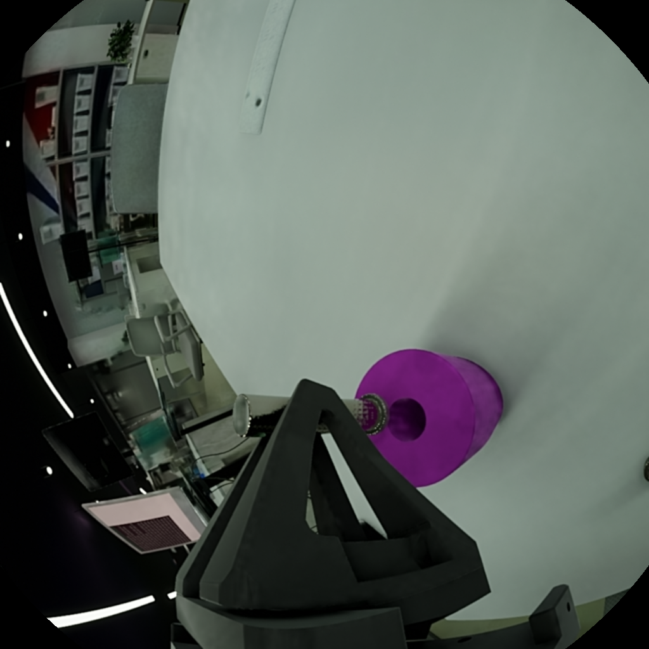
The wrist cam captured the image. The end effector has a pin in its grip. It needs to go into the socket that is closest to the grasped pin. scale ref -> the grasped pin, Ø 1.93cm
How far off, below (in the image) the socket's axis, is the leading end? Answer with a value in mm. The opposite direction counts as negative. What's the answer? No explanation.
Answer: -5.4
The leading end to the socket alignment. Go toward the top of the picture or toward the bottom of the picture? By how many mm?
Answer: Down, 5.4 mm
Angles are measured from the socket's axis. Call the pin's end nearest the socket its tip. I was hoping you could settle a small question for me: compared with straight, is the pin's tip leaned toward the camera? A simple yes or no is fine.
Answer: Yes
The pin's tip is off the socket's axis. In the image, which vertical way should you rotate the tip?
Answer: Up
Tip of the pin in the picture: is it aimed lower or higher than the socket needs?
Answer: lower
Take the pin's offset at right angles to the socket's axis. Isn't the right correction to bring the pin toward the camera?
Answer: Yes
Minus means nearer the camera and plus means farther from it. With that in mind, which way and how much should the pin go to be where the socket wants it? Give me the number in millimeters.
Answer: -6.4 mm
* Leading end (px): x=373, y=414
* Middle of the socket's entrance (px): x=405, y=419
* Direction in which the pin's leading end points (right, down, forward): [0.76, 0.19, 0.62]
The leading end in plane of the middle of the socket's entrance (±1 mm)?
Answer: No
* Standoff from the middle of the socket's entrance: 17.6 mm
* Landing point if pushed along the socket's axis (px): x=393, y=411
